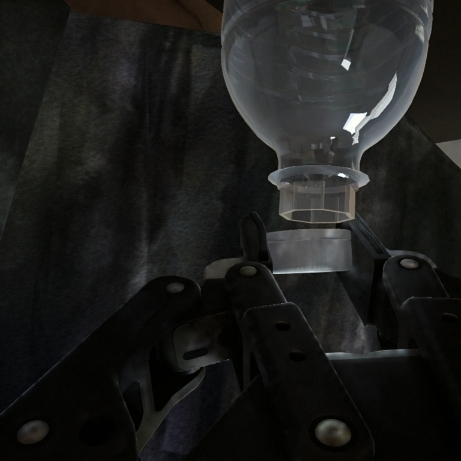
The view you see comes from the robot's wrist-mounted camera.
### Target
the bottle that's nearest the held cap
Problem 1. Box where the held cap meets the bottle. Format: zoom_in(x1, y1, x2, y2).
zoom_in(230, 160, 390, 320)
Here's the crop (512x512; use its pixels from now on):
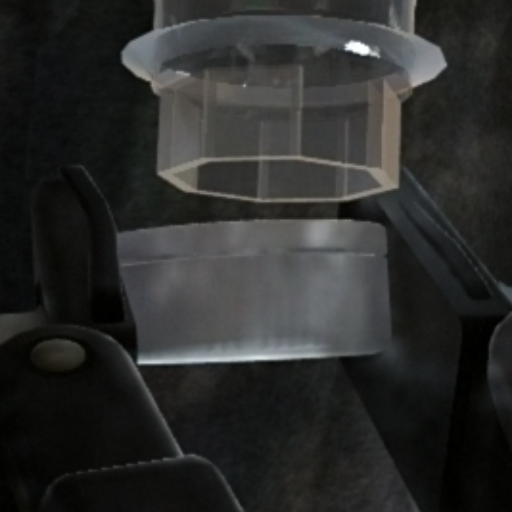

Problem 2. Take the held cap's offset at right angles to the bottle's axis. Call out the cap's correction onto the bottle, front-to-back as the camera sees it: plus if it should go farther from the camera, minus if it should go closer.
-3.1 mm

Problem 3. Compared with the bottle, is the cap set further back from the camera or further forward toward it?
Further back

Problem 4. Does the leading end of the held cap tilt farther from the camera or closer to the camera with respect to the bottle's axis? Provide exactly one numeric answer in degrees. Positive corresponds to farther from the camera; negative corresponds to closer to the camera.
-4

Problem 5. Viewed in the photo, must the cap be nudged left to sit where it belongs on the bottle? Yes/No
No

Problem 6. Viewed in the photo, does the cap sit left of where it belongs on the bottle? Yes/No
Yes

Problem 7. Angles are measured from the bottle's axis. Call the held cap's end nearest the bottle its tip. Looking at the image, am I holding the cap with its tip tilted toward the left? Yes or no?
Yes

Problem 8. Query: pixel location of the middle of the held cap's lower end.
(237, 235)

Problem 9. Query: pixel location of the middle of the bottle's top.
(278, 181)

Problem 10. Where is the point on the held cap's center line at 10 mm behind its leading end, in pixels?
(242, 336)

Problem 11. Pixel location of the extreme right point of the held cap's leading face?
(385, 227)

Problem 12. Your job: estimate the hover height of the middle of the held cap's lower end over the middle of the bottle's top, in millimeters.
4.9 mm

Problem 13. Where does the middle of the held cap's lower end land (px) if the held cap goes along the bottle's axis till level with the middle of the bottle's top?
(239, 186)
